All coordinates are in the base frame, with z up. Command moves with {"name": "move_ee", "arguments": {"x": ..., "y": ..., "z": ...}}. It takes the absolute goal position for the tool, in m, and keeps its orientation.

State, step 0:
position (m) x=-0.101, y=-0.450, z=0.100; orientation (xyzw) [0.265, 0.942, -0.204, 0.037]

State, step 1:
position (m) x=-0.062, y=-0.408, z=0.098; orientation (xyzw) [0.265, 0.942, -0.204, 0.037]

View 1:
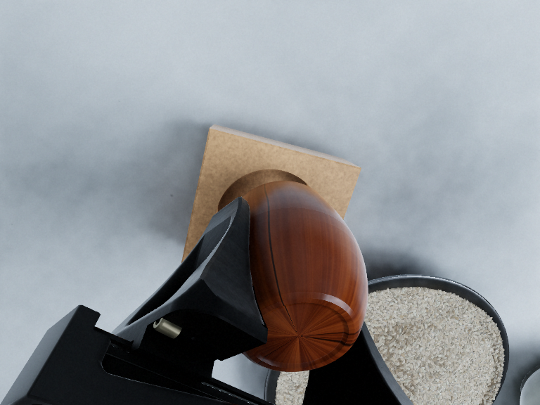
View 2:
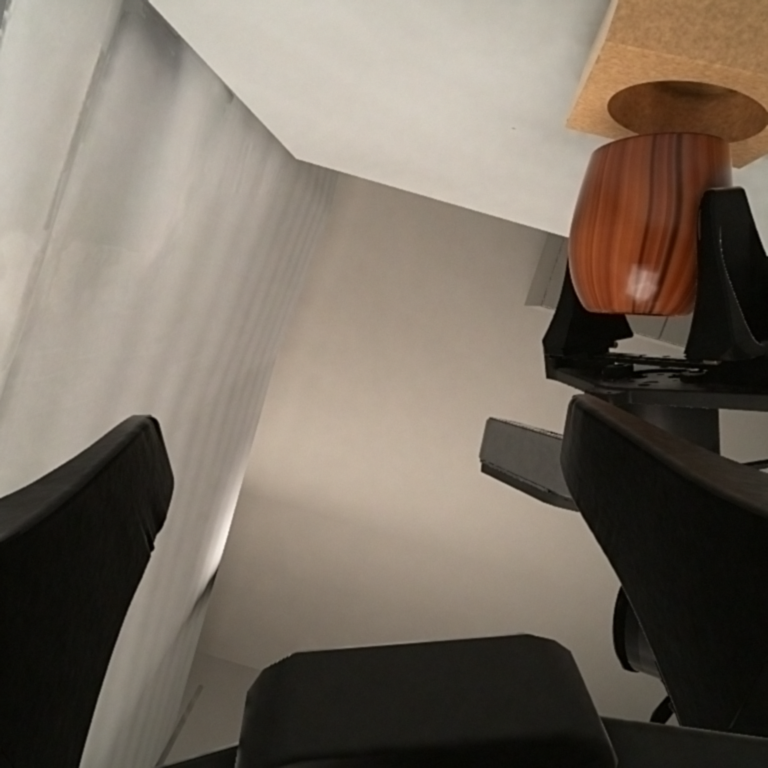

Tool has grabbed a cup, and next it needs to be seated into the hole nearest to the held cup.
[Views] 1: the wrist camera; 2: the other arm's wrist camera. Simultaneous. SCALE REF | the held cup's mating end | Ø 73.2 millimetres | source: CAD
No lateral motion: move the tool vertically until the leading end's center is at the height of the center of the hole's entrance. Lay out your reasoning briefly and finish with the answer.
Now at x=-0.062, y=-0.408, z=0.098
Move by x=0.000, y=0.000, z=-0.021
x: -0.062 + 0.000 = -0.062
y: -0.408 + 0.000 = -0.408
z: 0.098 - 0.021 = 0.077
Final answer: {"name": "move_ee", "arguments": {"x": -0.062, "y": -0.408, "z": 0.077}}
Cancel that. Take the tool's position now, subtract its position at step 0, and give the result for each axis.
x=0.039, y=0.042, z=-0.002
